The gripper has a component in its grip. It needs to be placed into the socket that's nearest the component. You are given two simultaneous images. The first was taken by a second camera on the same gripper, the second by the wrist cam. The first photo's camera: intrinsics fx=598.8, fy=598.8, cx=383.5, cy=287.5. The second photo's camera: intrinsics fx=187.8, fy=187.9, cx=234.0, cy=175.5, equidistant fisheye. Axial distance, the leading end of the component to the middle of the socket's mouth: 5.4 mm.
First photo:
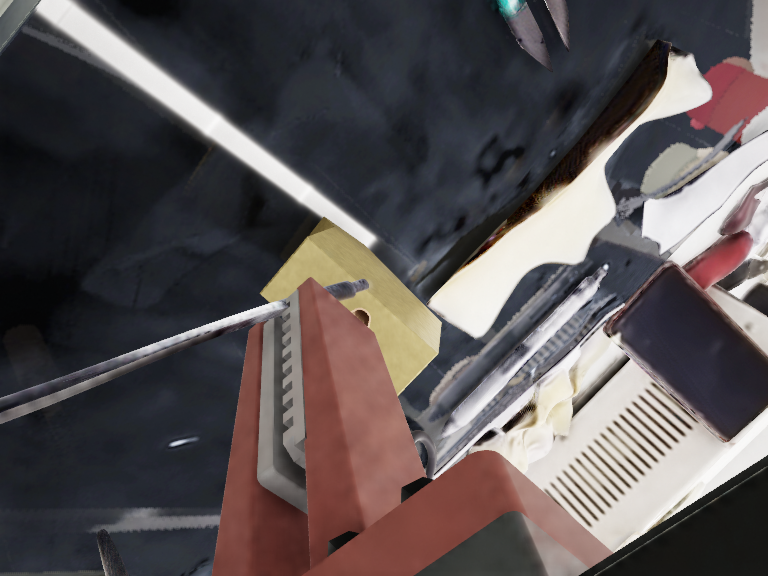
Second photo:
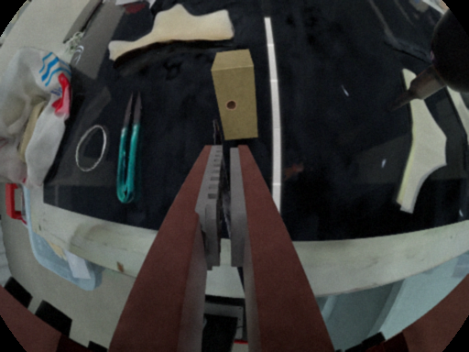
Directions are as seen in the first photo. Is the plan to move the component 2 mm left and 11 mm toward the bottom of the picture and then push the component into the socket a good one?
Not yet. Tilt the component's rear end 15° right, pivoting on its leading end. Then make that move, and push it straight in.
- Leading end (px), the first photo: [365, 283]
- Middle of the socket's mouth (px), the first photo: [359, 319]
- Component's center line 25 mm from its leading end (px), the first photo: [318, 299]
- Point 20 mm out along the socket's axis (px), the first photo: [346, 339]
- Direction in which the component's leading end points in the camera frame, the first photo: [0.37, -0.14, 0.92]
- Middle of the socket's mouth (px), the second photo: [231, 105]
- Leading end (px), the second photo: [215, 120]
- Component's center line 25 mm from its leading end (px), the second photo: [221, 159]
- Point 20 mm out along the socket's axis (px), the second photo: [231, 127]
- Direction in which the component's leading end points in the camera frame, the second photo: [-0.18, -0.87, 0.46]
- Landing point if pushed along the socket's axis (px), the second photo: [215, 115]
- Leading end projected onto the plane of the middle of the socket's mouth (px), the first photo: [368, 280]
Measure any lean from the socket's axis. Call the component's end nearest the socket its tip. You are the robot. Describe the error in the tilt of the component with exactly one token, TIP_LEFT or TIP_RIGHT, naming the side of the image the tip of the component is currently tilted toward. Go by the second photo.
TIP_LEFT
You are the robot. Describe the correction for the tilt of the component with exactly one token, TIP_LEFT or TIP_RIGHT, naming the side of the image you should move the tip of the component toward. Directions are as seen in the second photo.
TIP_RIGHT
